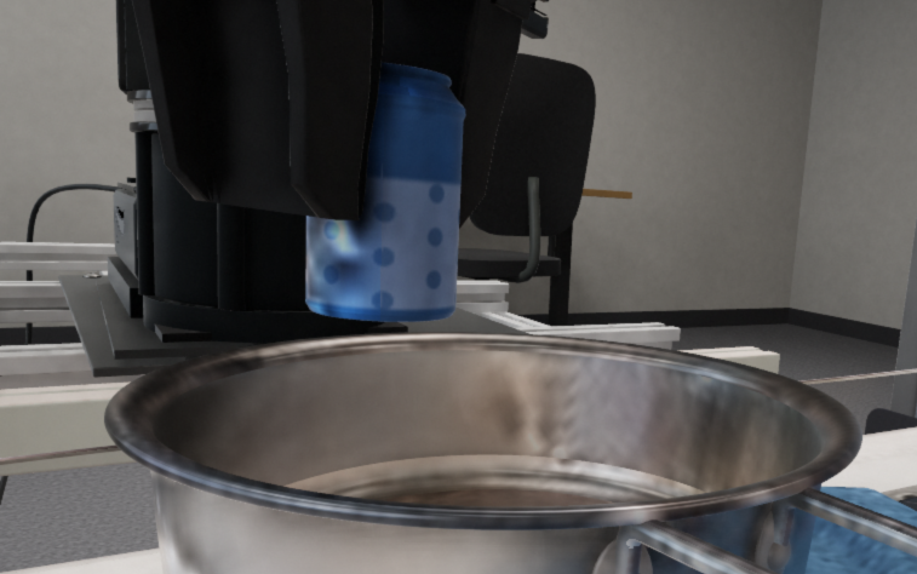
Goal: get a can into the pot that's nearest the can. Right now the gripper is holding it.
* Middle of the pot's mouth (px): [503, 389]
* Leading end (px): [382, 311]
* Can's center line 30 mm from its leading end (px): [387, 104]
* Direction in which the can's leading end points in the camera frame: [-0.08, 0.98, 0.20]
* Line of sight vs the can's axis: 82°
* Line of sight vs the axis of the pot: 77°
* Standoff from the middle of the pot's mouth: 8.7 mm
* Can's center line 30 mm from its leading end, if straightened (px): [383, 103]
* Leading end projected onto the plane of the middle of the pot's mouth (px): [382, 368]
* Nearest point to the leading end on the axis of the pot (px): [505, 329]
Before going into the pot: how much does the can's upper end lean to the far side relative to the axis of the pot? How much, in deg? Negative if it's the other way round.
1
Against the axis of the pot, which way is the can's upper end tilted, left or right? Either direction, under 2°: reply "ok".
ok
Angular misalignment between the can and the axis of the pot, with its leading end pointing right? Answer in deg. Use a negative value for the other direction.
-1
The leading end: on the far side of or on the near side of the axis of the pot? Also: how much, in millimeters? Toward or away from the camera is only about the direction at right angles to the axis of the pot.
Far side, 12.4 mm
